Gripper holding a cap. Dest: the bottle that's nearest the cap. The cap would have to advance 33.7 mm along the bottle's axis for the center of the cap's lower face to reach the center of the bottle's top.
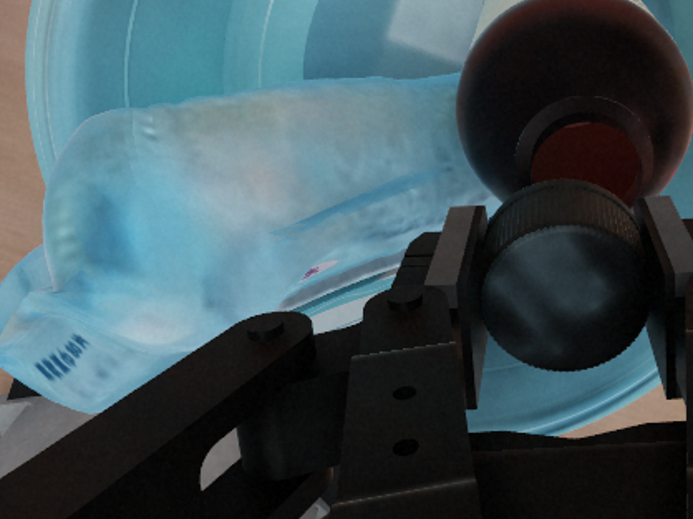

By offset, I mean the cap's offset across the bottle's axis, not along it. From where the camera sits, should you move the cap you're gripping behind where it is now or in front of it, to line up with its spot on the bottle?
In front
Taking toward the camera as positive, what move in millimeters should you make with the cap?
3.7 mm
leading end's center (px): (563, 252)
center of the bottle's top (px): (584, 163)
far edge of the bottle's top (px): (591, 225)
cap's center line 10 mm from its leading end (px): (564, 279)
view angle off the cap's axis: 29 deg
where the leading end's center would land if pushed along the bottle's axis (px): (557, 181)
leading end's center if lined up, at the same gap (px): (595, 230)
